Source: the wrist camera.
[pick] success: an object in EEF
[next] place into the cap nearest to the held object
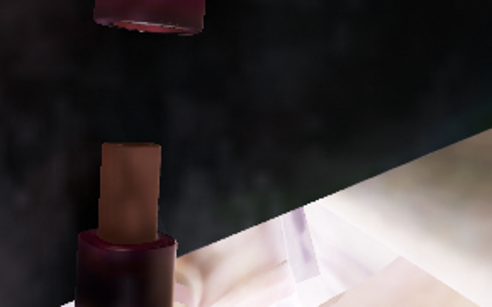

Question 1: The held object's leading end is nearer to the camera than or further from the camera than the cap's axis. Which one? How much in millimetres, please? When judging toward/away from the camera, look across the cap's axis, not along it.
Can't tell exactly from this view: probably between 6.0 mm nearer and 8.0 mm further. A closer look or another angle would help.

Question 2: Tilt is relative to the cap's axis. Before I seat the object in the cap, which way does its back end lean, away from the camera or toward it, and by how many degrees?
Toward the camera, by 5 degrees.

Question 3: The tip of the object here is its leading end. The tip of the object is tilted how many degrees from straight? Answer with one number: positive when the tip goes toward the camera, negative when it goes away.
-5°

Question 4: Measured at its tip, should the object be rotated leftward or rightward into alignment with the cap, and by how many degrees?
Rightward, 5°

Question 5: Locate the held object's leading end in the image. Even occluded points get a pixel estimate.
[131, 143]

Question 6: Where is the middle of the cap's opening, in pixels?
[146, 27]

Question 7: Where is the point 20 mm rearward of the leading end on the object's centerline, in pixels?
[126, 240]

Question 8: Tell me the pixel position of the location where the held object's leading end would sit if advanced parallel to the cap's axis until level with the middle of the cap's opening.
[147, 28]

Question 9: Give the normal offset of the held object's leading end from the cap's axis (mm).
0.3
